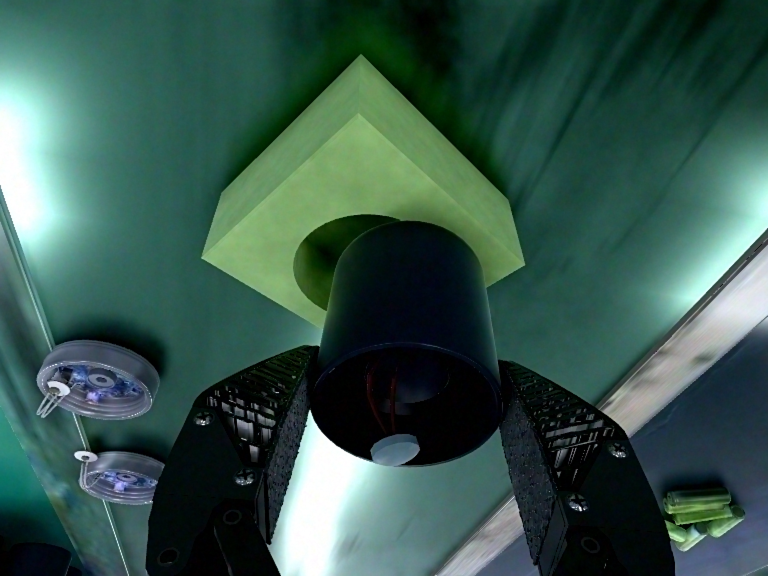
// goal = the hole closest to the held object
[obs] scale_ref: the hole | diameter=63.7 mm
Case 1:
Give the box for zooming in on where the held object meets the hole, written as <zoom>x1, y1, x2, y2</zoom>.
<zoom>180, 130, 580, 530</zoom>
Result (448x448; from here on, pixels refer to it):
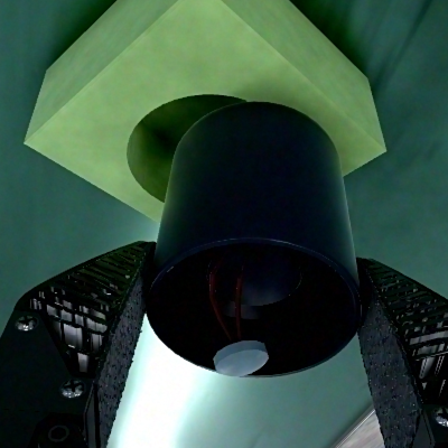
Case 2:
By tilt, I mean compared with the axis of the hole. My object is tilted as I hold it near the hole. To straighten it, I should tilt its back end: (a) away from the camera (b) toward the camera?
a
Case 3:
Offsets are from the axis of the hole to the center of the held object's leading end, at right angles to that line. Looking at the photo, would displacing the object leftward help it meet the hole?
Yes
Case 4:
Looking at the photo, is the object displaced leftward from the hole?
No
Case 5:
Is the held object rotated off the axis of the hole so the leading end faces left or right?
right
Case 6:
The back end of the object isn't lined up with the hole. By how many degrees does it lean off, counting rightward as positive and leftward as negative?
-3°
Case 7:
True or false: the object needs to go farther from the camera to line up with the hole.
False
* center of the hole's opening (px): (210, 159)
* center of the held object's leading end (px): (256, 170)
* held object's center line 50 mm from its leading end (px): (254, 268)
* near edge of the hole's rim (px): (207, 94)
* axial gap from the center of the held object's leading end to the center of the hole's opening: 5.0 mm
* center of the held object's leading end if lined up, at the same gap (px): (210, 169)
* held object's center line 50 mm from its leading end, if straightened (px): (262, 282)
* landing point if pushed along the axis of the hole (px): (255, 160)
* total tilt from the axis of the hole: 9°
